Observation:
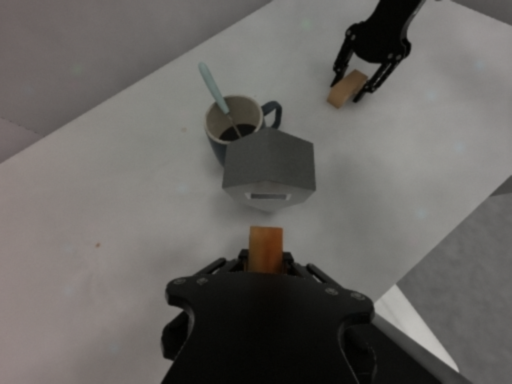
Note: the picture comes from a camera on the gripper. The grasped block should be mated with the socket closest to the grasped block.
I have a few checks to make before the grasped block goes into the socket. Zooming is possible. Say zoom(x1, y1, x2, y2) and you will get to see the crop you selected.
zoom(200, 170, 330, 300)
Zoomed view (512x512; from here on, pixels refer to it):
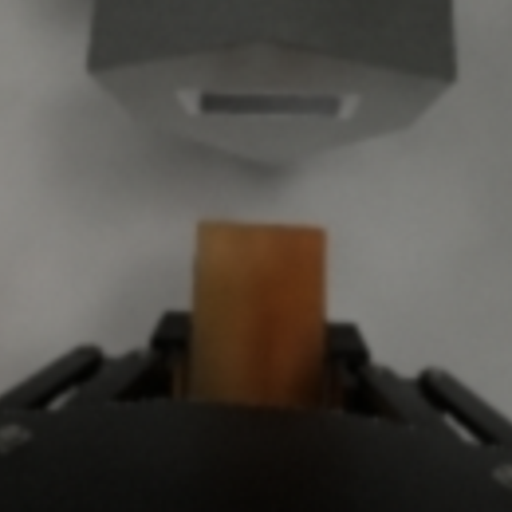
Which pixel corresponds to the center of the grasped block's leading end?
[261, 225]
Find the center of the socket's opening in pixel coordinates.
[266, 105]
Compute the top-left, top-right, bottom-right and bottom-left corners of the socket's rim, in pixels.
[188, 91], [346, 96], [337, 117], [199, 112]
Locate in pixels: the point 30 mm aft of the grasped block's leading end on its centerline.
[257, 363]
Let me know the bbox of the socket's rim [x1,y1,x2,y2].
[188, 91, 346, 117]
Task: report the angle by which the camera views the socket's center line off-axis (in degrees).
76°
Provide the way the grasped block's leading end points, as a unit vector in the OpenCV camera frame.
[0.05, -0.96, 0.27]
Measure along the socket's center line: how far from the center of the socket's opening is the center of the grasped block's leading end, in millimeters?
28 mm
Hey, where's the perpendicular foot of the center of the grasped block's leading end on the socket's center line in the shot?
[262, 223]
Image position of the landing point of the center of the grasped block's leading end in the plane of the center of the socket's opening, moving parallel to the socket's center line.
[265, 111]
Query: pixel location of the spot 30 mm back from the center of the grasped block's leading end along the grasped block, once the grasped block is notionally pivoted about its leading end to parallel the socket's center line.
[256, 363]
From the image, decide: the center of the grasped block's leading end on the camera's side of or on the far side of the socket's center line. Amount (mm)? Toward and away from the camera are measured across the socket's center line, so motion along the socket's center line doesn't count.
Unclear from this view: somewhere between 3 mm to the far side and 19 mm to the far side. I'd look again from closer, or from another side.
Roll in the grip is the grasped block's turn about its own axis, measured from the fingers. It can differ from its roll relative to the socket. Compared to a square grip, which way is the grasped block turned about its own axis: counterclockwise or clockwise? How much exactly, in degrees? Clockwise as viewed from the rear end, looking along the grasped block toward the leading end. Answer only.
counterclockwise, 1°
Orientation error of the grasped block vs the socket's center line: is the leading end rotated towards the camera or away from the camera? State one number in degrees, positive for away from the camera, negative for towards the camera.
0
